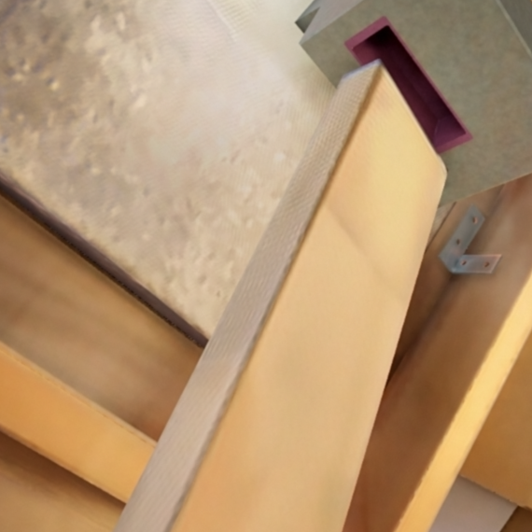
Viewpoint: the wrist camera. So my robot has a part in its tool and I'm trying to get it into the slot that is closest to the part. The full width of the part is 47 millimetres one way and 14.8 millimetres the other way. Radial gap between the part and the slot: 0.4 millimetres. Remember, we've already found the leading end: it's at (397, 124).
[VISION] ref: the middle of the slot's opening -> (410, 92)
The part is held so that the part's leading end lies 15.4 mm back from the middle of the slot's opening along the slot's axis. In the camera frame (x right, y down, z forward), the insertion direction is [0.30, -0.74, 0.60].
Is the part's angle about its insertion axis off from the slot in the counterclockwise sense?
No.
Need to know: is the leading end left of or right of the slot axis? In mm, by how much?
Left, 0.4 mm
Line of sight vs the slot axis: 34.8°
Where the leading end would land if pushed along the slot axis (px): (407, 97)
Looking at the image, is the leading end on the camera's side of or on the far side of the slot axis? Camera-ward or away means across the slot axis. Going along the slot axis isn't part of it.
Far side
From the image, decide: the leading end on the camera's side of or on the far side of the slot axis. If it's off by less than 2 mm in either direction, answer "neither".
Far side
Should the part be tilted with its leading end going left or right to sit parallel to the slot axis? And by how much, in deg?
Left, 0.5°
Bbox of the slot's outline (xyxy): [350, 24, 467, 150]
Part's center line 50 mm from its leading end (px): (358, 230)
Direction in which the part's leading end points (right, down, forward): [0.31, -0.74, 0.59]
